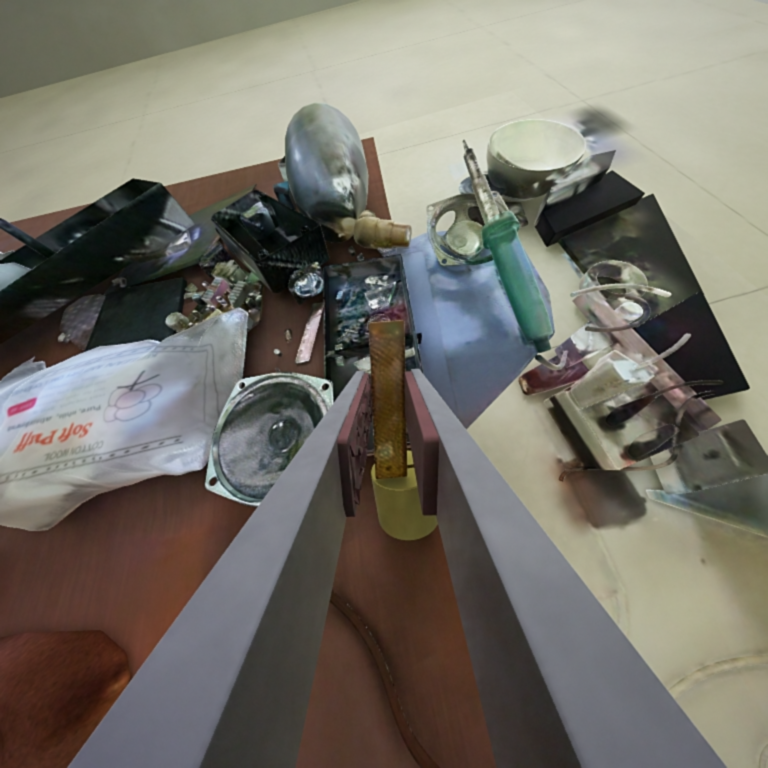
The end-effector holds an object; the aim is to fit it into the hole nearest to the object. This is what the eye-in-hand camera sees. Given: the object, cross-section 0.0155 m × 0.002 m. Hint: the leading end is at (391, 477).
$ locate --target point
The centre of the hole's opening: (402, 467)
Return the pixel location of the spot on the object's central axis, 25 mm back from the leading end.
(389, 431)
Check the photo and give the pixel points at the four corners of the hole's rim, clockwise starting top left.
(386, 467), (417, 463), (418, 467), (386, 470)
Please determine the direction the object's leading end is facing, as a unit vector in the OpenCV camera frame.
[0.04, 0.96, 0.29]
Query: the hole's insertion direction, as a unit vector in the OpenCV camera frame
[0.14, 0.96, 0.22]
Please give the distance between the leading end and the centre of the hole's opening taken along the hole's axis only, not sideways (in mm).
1.2 mm
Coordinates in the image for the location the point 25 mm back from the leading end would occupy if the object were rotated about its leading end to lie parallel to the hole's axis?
(384, 430)
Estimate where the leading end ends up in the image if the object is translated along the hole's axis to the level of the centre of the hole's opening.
(391, 479)
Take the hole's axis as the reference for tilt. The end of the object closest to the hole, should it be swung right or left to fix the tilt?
It should be swung right.
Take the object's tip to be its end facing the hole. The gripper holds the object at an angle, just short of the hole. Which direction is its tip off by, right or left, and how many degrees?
Left, 5 degrees
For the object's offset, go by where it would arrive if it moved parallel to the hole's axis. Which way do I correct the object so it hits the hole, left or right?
right
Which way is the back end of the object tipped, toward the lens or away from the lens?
Toward the lens
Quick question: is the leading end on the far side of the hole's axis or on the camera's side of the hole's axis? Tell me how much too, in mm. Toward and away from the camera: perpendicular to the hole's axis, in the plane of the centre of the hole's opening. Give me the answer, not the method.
camera's side, 9.0 mm
